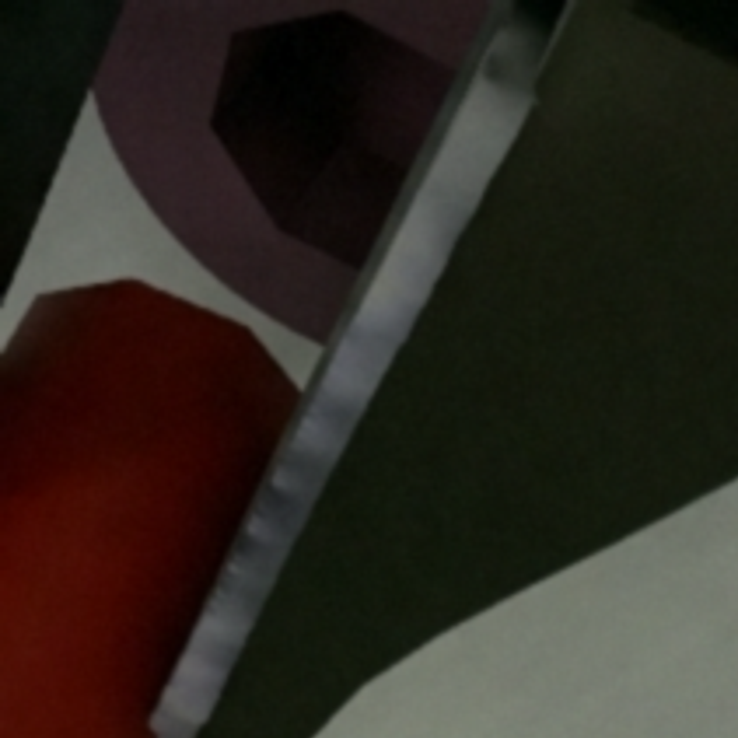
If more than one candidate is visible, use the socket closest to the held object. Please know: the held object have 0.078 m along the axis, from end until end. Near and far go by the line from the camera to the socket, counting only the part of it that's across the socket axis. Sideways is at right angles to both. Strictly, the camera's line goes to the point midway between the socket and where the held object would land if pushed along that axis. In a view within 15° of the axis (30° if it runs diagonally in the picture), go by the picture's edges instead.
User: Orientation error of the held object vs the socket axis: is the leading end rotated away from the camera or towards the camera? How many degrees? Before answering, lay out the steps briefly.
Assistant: If it were straight, the held object would be seen about 51° from end-on
It's seen about 54° from end-on
Its rear end leans 54 - 51 = 3° away from the camera, so its leading end points towards the camera
Final answer: Towards, 3°

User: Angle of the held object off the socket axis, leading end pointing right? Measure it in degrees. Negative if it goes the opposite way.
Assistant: -6

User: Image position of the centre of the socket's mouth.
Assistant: x=369, y=157

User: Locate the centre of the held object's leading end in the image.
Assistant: x=172, y=382

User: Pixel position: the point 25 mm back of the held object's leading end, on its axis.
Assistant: x=12, y=681

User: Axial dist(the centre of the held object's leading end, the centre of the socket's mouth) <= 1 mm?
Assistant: No

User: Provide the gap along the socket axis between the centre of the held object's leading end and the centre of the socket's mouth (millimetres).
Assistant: 28.0 mm

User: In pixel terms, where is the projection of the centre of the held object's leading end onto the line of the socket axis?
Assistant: x=199, y=398

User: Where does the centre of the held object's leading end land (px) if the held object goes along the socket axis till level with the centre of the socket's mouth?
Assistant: x=346, y=142

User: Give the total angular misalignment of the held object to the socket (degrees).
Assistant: 6°

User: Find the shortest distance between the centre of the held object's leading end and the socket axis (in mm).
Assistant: 1.9 mm
